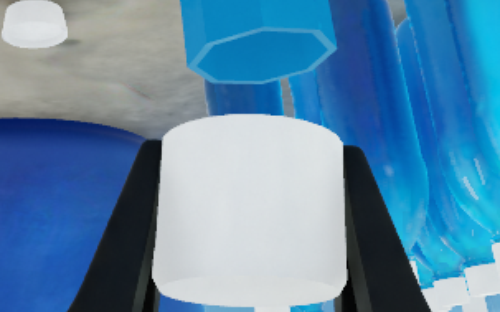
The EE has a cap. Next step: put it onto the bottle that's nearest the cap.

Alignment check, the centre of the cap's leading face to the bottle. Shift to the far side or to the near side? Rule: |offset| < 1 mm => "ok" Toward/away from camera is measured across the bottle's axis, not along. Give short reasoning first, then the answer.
Leading end at (252, 147), bottle at (262, 58)
Gap along the axis ≈ 13.4 mm
Pushed straight on, it lands at (242, 74)
Its miss has a component of 13.6 px to the far side
Scale that way ≈ 2.1 px/mm
Offset = 13.6 / 2.1 = 6.5 mm
Answer: near side
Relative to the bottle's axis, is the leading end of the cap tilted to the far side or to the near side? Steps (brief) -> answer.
Leading end at (252, 147)
20 mm back along its center line: (249, 267)
If it were straight, that would be at (268, 267)
The difference has a component of 1.2 px to the near side
At about 0.85 px/mm, that's 1.2 / 0.85 = 1.4 mm
Its tail end leans asin(1.4 / 20) = 4° that way, so its leading end points to the far side
Answer: far side
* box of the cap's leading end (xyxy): [161, 114, 342, 175]
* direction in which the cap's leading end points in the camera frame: [0.02, -0.90, 0.44]
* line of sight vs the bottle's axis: 68°
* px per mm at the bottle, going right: 5.9
